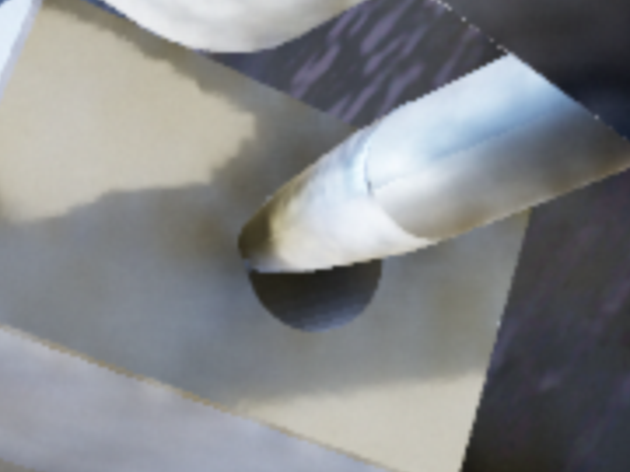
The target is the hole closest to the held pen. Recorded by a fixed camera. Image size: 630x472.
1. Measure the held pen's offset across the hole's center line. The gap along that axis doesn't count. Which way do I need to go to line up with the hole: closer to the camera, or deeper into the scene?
Deeper into the scene.

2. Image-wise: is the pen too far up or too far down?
Too far up

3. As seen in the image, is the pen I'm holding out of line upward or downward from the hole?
upward

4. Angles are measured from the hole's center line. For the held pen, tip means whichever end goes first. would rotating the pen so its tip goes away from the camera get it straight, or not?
yes

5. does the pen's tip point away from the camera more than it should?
no

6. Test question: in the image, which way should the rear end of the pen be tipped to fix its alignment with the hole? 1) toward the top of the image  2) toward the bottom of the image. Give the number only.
2

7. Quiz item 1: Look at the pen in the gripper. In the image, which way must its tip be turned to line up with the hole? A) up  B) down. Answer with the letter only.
A
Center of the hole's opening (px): x=315, y=255
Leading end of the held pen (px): x=263, y=244
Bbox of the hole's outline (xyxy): [245, 181, 382, 332]
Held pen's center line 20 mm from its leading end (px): x=412, y=178
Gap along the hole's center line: 0.5 mm
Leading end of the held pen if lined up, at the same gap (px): x=319, y=254
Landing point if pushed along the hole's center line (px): x=259, y=245
